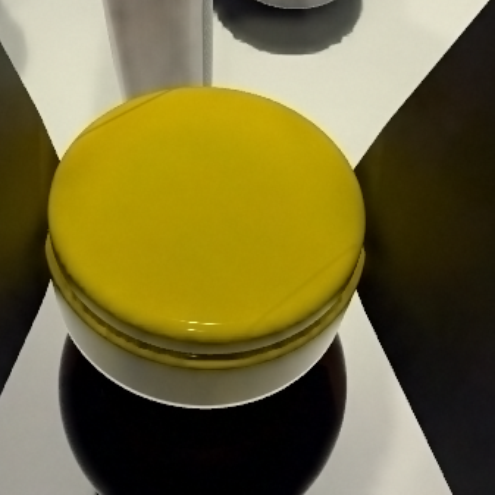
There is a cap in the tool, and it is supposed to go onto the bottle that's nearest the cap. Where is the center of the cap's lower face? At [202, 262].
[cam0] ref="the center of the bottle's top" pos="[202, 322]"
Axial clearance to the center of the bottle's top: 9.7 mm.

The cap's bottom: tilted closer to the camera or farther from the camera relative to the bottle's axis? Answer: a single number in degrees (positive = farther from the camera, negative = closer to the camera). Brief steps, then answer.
Bottom at [202, 262]
10 mm back along its center line: [206, 216]
If it were straight, that would be at [202, 233]
The difference has a component of 17.4 px farther from the camera
At about 7.43 px/mm, that's 17.4 / 7.43 = 2.3 mm
Its top leans asin(2.3 / 10) = 13° that way, so its bottom points closer to the camera
Final answer: -13
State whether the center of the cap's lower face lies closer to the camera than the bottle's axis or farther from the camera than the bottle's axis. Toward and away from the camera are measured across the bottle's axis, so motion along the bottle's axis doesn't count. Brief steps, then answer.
Bottom at [202, 262], bottle at [202, 322]
Gap along the axis ≈ 9.7 mm
Pushed straight on, it lands at [202, 286]
Its miss has a component of 36.7 px farther from the camera
Scale that way ≈ 6.9 px/mm
Offset = 36.7 / 6.9 = 5.3 mm
Final answer: farther
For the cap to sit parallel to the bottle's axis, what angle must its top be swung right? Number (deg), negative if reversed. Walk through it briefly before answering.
Bottom at [202, 262]
10 mm back along its center line: [206, 216]
If it were straight, that would be at [202, 233]
The difference has a component of 4.1 px right
At about 7.92 px/mm, that's 4.1 / 7.92 = 0.5 mm
Its top leans asin(0.5 / 10) = 3° that way, so its bottom points left
Final answer: -3
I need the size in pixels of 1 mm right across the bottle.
7.0
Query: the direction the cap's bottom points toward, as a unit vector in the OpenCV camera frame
[-0.06, 0.75, 0.66]
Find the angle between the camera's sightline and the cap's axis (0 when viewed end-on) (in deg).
34 degrees
